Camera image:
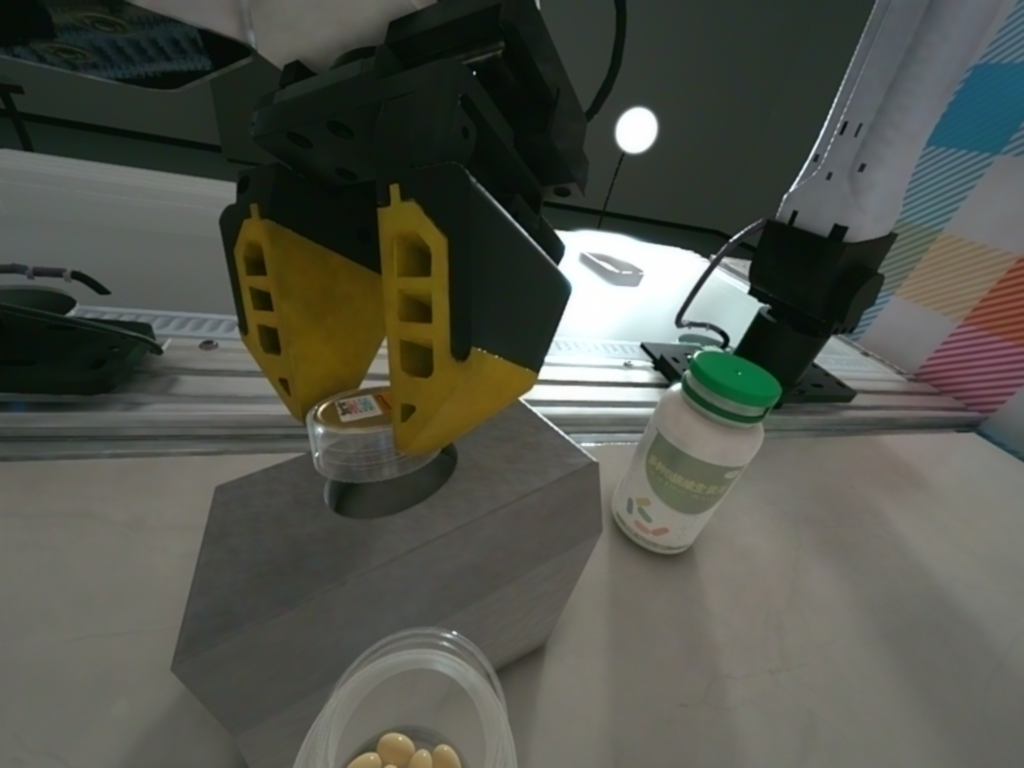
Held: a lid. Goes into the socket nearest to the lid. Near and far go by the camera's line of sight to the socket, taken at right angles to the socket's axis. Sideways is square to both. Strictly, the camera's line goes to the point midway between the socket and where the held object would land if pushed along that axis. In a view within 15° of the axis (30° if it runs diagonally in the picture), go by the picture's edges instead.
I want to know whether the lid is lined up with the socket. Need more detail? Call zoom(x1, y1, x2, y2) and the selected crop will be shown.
zoom(260, 350, 490, 580)
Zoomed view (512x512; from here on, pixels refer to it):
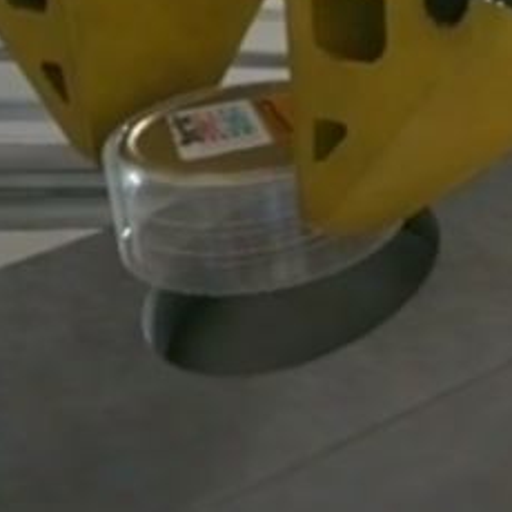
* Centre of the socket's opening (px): x=295, y=264
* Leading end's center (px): x=270, y=219
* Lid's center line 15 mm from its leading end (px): x=256, y=122
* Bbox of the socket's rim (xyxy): [143, 180, 439, 375]
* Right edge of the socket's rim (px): x=432, y=211
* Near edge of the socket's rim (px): x=327, y=354
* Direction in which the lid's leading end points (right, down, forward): [0.02, 0.94, 0.33]
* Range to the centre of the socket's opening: 14.0 cm
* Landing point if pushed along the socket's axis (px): x=284, y=260
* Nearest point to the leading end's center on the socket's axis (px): x=280, y=223
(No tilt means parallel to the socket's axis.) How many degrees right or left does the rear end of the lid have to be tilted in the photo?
10° left.
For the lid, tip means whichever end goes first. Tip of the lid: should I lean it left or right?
Right.
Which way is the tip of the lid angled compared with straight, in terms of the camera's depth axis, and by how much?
Toward the camera, 4°
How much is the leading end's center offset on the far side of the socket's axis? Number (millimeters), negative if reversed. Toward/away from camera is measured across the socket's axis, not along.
2.1
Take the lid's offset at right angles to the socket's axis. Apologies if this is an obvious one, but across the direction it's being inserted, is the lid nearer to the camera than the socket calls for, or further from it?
further
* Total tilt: 11°
